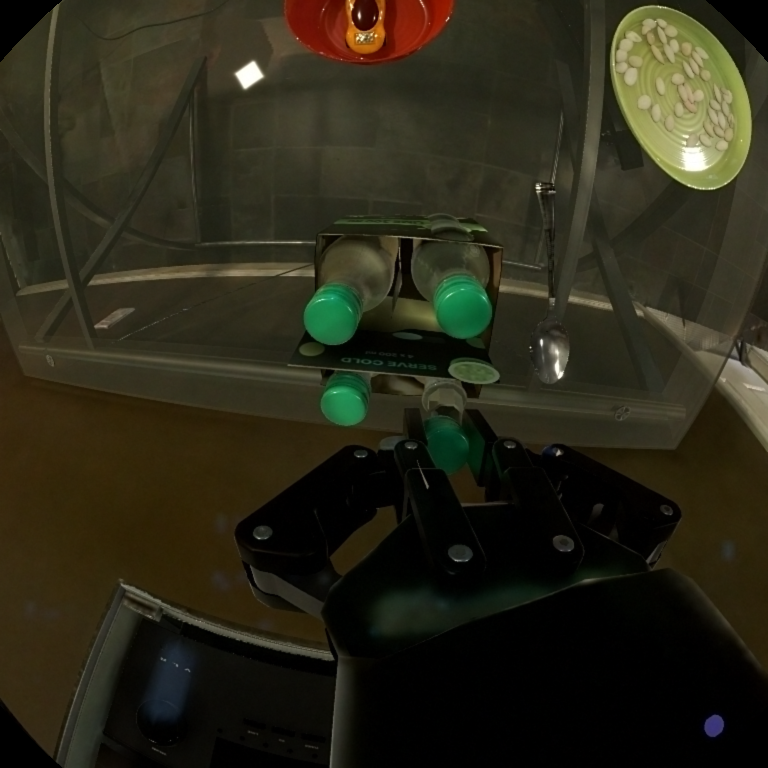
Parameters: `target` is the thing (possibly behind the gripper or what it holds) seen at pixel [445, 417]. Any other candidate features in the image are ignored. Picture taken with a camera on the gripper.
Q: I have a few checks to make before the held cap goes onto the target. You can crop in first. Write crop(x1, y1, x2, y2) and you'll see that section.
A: crop(390, 390, 500, 500)
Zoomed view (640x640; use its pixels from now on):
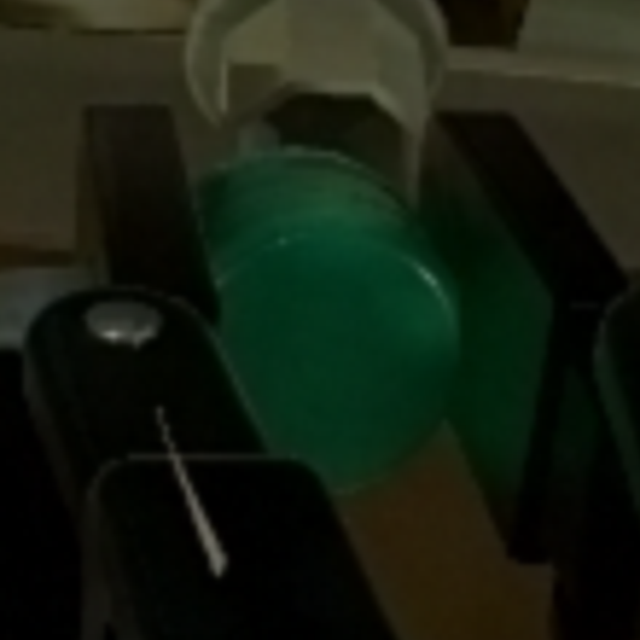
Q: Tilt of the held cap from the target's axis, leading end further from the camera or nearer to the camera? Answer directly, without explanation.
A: further
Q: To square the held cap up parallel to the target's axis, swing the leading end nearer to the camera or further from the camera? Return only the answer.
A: nearer
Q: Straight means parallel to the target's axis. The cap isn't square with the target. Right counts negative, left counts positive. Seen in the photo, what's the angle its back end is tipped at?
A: -8.9°
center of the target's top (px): (324, 162)
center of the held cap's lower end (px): (282, 283)
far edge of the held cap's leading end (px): (298, 412)
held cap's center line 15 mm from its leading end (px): (313, 356)
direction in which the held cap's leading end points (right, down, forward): [-0.02, -0.24, 0.97]
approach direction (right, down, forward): [0.09, -0.58, 0.81]
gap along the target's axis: 15.7 mm
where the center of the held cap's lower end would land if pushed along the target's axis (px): (276, 164)
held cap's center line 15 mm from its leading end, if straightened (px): (287, 412)
